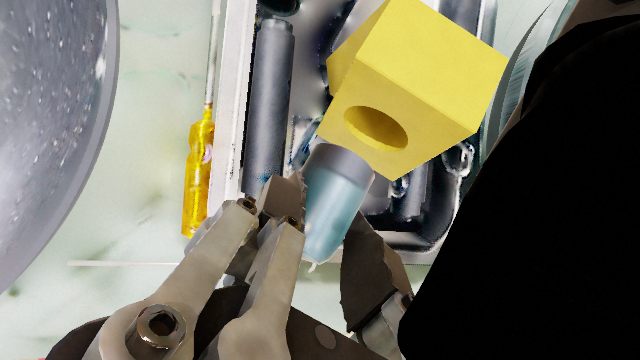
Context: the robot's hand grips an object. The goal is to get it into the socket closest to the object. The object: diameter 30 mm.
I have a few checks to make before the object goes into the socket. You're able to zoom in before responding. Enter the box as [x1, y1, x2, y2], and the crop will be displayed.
[280, 10, 540, 270]
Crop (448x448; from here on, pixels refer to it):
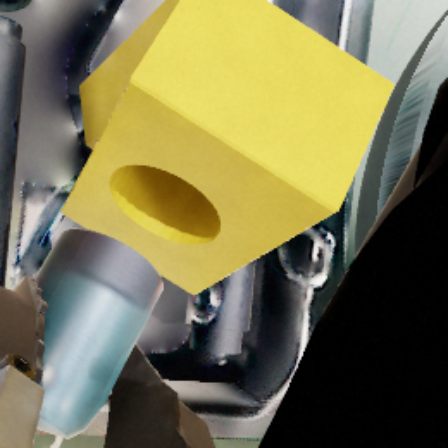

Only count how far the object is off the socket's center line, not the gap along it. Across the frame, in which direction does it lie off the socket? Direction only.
left

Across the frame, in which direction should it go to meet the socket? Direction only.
right

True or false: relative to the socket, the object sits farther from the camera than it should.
False

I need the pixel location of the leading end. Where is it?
(111, 262)

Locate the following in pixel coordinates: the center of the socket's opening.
(163, 206)

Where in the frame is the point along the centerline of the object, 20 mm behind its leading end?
(75, 327)

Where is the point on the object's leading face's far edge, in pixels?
(102, 279)

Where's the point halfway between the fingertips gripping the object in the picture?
(74, 315)

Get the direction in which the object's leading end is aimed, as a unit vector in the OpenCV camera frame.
[0.47, -0.83, 0.29]

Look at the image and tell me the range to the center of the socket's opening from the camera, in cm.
17.9 cm

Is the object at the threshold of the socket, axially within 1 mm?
no

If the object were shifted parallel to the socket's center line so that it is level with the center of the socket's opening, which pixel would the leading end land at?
(158, 181)
